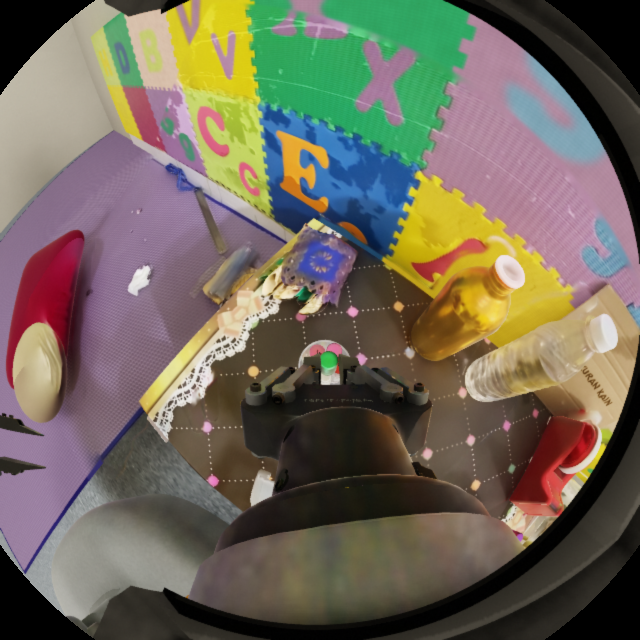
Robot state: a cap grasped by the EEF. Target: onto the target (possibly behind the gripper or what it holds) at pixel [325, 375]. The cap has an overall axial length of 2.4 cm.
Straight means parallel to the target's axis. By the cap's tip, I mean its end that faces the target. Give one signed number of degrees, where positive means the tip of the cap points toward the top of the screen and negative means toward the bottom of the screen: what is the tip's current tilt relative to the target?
-4
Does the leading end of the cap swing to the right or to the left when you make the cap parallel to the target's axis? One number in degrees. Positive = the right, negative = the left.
0
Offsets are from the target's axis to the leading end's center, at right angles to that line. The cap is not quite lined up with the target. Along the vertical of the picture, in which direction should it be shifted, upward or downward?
Downward
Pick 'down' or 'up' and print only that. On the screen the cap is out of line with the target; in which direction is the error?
up
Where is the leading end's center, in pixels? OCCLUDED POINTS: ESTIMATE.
(327, 367)
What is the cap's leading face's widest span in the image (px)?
18 px
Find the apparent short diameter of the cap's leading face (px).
17 px
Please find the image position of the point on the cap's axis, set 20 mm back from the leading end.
(328, 360)
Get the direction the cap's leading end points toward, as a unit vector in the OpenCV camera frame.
[-0.02, 0.44, 0.90]
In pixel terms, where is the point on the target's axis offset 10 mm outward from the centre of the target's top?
(326, 373)
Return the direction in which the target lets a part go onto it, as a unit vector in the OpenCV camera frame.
[-0.03, 0.37, 0.93]
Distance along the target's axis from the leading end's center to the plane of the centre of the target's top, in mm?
Unclear from nearly end-on: about 11 to 40 mm. A look from the side would help.
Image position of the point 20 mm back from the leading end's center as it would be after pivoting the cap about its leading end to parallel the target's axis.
(328, 362)
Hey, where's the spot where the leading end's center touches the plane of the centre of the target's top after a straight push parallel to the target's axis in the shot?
(326, 373)
